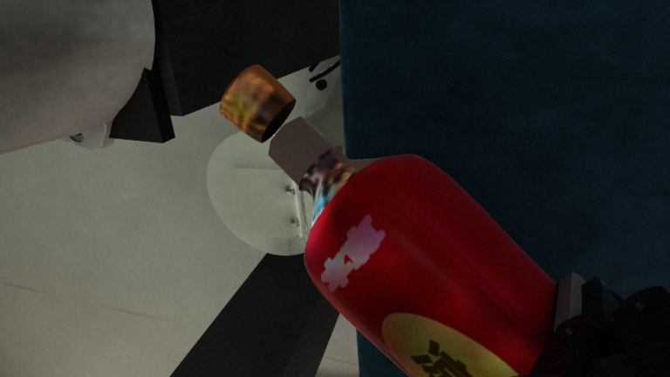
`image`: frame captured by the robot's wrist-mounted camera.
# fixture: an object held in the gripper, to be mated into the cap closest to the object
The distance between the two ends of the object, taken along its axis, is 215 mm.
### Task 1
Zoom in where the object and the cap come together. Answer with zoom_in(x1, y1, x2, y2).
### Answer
zoom_in(230, 40, 490, 300)
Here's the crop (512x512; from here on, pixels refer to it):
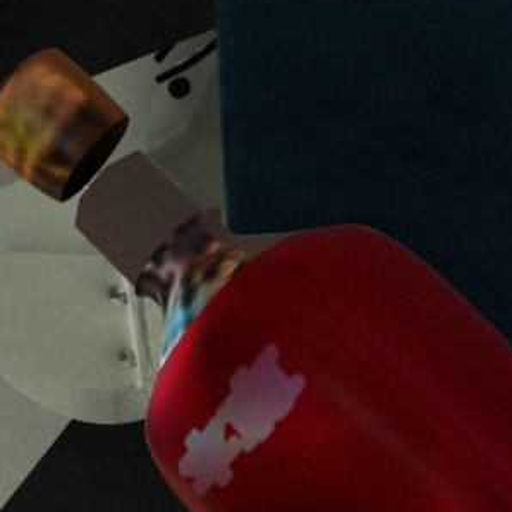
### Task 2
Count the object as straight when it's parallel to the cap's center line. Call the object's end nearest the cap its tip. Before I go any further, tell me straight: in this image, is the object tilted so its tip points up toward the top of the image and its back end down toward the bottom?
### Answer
Yes
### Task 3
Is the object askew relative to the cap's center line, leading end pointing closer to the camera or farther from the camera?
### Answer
farther
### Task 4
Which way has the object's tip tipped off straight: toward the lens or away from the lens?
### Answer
Away from the lens, by 16.9°.
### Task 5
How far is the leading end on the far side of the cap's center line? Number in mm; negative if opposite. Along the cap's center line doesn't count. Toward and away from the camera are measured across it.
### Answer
-10
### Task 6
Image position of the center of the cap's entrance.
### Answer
(94, 160)
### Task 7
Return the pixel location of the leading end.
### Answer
(114, 191)
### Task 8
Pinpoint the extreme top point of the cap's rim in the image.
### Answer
(127, 118)
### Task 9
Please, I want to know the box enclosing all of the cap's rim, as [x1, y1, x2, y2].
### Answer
[60, 117, 127, 200]
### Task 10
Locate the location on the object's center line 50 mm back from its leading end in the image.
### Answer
(264, 338)
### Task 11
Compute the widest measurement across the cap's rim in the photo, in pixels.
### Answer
105 px
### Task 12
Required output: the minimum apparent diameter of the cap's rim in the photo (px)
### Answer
20 px
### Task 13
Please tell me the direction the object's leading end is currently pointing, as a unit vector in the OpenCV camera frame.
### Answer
[-0.69, -0.68, 0.24]
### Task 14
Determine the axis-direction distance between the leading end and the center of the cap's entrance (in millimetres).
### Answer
10 mm
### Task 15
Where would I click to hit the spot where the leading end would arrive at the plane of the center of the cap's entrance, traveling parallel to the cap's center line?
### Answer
(80, 164)
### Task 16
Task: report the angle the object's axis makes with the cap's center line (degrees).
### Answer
17.4 degrees
